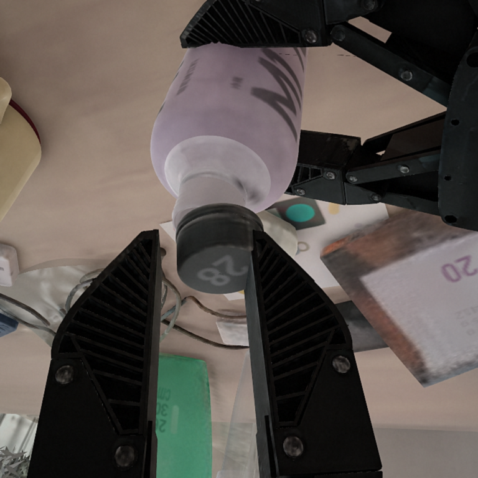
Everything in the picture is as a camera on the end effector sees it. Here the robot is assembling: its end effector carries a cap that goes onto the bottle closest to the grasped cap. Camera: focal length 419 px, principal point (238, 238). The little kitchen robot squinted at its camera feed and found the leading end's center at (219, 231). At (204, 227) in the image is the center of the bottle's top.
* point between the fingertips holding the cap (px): (220, 249)
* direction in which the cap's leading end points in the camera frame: [-0.08, -0.79, 0.61]
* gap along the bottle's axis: 0.0039 m
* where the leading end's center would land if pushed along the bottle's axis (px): (221, 223)

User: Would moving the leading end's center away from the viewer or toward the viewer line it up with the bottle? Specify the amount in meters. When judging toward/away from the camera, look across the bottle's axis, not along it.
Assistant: 0.0047 m away

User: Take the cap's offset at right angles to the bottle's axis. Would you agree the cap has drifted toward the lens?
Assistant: Yes
